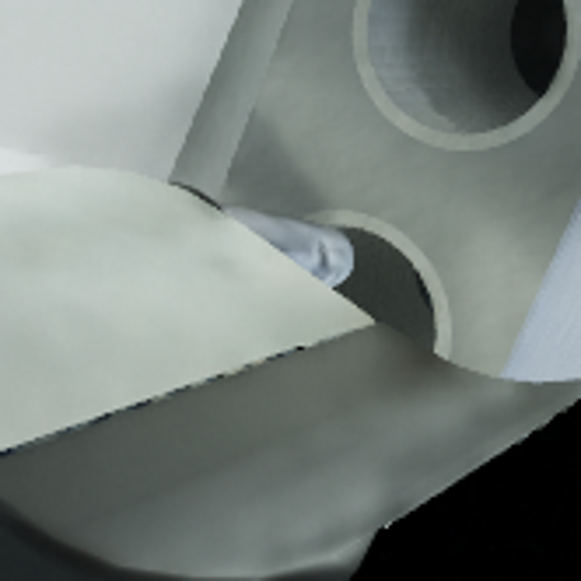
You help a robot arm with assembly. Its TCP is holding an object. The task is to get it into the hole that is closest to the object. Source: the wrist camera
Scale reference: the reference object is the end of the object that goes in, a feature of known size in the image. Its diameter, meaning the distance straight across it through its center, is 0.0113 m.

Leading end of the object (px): (328, 256)
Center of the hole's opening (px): (342, 323)
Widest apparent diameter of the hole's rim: 199 px
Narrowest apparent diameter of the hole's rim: 177 px
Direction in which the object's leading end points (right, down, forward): [0.59, 0.00, 0.81]
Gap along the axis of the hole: 0.8 mm
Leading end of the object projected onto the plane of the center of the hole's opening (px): (332, 255)
